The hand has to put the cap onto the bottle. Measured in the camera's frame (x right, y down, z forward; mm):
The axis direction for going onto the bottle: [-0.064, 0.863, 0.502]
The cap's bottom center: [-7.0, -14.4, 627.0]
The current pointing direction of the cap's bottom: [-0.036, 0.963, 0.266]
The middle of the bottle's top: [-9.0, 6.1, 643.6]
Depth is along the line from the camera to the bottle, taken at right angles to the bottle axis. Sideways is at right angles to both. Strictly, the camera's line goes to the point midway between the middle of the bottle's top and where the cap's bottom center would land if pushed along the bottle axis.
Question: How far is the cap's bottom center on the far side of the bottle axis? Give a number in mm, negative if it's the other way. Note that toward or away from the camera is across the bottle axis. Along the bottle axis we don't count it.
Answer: -4.0

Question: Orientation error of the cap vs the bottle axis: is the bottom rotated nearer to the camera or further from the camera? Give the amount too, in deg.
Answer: nearer, 15 degrees

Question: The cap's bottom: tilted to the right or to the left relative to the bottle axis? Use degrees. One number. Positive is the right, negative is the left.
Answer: 2

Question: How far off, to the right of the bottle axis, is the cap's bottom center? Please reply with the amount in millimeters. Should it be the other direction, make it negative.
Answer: 0.4
